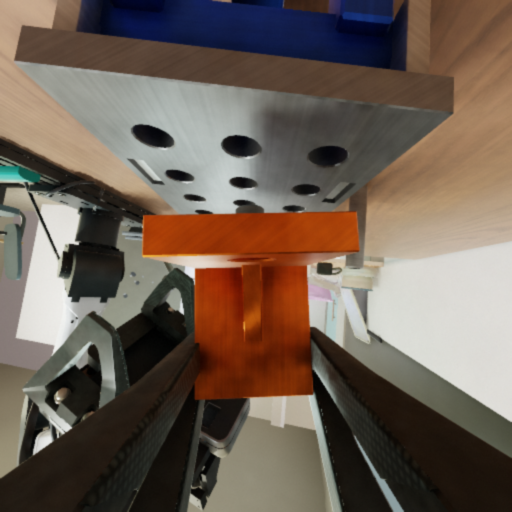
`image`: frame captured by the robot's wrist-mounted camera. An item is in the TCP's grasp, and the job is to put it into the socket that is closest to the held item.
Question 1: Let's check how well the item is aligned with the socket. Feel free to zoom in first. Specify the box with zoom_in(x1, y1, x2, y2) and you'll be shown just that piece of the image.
zoom_in(120, 160, 330, 370)
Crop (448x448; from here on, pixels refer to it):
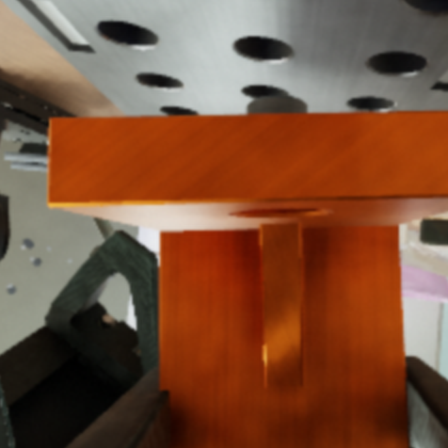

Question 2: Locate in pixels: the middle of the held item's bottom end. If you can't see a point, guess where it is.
(277, 104)

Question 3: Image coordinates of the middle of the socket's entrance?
(263, 50)

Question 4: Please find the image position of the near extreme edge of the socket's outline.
(264, 37)

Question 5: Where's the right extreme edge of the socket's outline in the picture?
(293, 54)

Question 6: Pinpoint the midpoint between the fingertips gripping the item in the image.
(282, 393)

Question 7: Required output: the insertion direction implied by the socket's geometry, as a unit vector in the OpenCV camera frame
[0.10, -0.99, 0.10]

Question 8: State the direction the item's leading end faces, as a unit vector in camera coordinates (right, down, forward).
[-0.03, -0.99, 0.10]

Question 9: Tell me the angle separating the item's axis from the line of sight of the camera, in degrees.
72

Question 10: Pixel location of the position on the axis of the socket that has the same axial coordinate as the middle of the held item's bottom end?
(256, 112)

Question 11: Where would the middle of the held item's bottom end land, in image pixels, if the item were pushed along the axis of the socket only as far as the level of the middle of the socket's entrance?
(284, 36)

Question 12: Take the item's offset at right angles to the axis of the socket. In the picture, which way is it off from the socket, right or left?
right

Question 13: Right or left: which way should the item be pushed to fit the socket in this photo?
It should be pushed to the left.

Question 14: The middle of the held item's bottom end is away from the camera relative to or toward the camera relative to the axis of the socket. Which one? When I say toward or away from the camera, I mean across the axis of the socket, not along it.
Toward

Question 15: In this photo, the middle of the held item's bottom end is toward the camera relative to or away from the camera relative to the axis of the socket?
Toward

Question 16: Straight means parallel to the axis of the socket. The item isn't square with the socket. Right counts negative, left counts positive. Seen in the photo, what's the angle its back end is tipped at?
-7°

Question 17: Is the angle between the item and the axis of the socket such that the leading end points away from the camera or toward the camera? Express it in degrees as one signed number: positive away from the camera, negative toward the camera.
1
